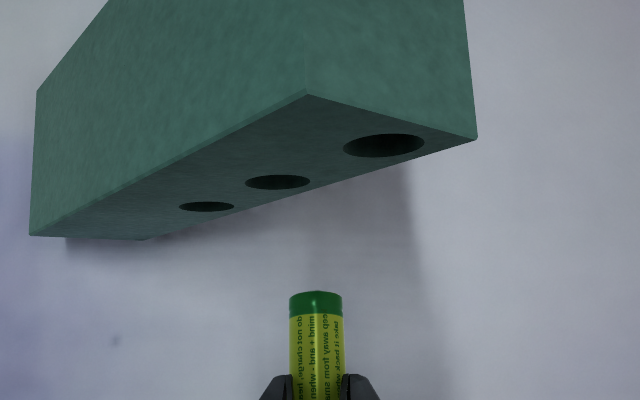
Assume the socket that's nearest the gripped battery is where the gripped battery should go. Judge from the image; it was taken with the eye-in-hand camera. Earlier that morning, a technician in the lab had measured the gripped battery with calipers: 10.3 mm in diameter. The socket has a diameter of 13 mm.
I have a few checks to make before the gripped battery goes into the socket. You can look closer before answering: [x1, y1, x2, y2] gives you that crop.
[120, 40, 480, 400]
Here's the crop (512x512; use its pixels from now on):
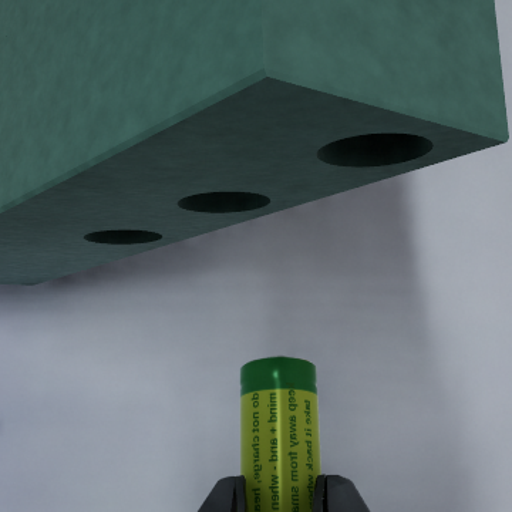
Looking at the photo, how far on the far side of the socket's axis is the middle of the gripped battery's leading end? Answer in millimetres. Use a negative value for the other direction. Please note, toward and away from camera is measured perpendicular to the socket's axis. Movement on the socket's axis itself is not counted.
-0.4
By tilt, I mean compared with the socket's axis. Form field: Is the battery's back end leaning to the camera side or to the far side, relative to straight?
The back end leans 13.7° to the camera side.
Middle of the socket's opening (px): [224, 202]
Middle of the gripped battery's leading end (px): [277, 358]
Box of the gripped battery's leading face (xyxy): [239, 347, 315, 367]
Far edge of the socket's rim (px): [225, 212]
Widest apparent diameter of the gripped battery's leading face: 76 px
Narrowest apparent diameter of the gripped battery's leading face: 20 px
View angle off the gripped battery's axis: 74.7°
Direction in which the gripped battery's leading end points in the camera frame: [-0.03, -0.91, 0.42]
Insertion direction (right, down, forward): [-0.05, -0.98, 0.19]
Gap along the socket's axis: 21.8 mm
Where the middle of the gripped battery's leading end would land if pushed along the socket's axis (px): [270, 200]
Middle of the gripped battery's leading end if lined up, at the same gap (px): [229, 360]
